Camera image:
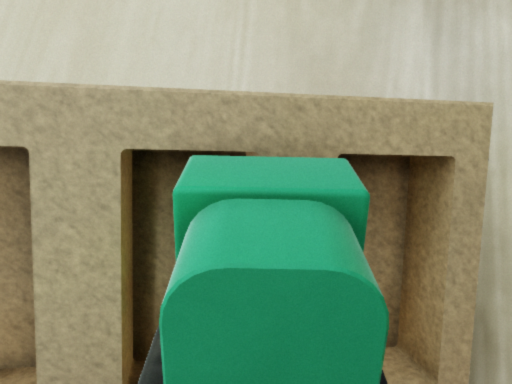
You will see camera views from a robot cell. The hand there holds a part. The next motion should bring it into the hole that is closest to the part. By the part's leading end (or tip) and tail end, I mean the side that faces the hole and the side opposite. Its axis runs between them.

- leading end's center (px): x=264, y=292
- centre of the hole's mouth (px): x=190, y=281
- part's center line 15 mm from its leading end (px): x=265, y=337
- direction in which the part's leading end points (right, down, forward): [0.01, -0.36, 0.93]
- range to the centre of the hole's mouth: 11.0 cm
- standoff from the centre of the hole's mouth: 0.0120 m
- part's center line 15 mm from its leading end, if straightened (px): x=278, y=319
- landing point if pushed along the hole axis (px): x=255, y=275
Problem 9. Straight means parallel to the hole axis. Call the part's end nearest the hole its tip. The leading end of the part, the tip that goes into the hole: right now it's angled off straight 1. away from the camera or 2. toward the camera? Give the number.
2
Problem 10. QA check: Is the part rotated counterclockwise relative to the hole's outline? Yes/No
Yes
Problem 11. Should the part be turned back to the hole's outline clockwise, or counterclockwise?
clockwise
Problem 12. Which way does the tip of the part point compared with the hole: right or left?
Right
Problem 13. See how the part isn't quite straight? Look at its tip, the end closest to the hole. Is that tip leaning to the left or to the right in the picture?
Right
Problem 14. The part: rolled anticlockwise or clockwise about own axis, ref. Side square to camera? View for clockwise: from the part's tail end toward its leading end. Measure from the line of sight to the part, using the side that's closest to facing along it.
clockwise
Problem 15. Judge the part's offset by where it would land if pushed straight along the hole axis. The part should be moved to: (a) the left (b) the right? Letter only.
a
